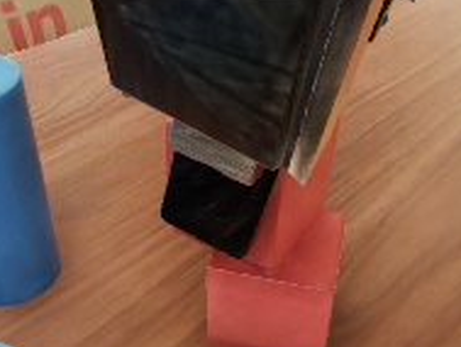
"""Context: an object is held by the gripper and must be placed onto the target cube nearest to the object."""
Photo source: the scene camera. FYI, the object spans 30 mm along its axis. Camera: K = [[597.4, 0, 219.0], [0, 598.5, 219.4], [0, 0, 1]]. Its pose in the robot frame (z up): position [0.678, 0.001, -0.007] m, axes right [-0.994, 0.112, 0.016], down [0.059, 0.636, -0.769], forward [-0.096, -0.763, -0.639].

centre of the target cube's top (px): (280, 238)
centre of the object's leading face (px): (248, 219)
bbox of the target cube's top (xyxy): [205, 193, 347, 292]
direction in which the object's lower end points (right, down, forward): [-0.05, 0.77, 0.64]
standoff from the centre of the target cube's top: 0.7 mm
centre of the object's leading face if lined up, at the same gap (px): (280, 235)
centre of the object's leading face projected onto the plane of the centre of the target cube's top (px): (247, 221)
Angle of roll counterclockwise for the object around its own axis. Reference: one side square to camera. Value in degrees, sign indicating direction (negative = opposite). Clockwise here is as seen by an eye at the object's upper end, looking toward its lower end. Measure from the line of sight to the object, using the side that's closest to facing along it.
-26.3
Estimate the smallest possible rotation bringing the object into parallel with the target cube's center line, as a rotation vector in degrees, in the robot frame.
[0, 2, 0]
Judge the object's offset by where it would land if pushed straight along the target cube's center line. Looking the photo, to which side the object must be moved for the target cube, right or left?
Right
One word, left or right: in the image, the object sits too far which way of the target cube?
left
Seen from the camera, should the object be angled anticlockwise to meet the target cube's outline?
Yes
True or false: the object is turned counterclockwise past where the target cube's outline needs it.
False
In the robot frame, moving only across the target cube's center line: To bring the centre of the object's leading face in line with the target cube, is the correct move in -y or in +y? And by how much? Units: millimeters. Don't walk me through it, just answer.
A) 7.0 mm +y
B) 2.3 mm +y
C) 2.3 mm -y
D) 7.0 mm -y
A
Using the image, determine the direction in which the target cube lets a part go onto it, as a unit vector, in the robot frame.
[0.00, 0.00, -1.00]
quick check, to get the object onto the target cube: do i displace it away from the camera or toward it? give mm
toward the camera, 5.3 mm
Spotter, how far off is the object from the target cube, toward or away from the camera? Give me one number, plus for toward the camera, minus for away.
-5.3 mm
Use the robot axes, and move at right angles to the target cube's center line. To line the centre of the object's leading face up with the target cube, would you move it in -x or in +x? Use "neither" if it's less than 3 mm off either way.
-x
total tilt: 1.8°
